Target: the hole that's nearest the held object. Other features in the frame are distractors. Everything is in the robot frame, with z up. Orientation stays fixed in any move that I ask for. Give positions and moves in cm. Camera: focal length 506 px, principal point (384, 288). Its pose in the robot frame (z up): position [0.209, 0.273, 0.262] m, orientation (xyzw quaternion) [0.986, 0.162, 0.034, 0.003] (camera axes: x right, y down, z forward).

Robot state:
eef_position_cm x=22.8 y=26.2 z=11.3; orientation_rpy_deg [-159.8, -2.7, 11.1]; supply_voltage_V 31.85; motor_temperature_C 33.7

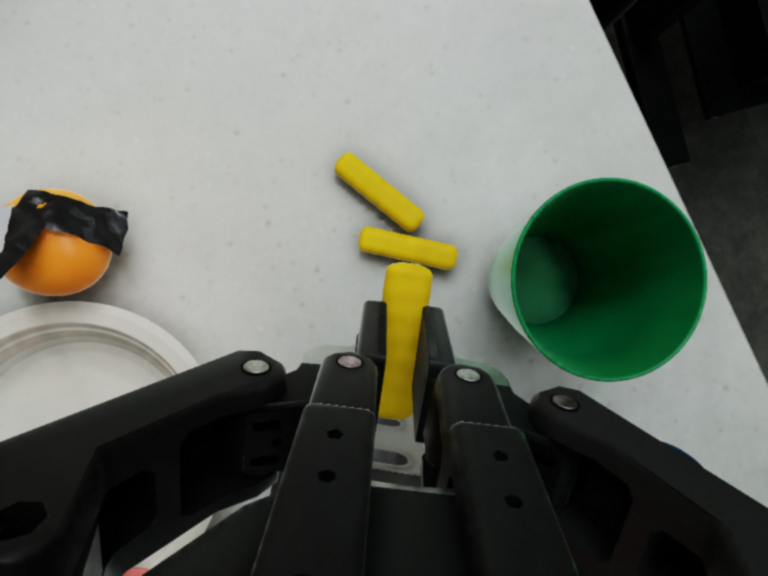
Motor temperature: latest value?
33.7 C
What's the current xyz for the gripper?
x=22.8 y=26.2 z=11.3
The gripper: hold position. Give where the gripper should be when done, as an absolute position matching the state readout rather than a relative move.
x=22.8 y=26.2 z=11.3
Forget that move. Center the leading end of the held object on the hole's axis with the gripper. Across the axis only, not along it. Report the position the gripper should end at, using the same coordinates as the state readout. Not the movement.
x=22.8 y=26.2 z=10.9
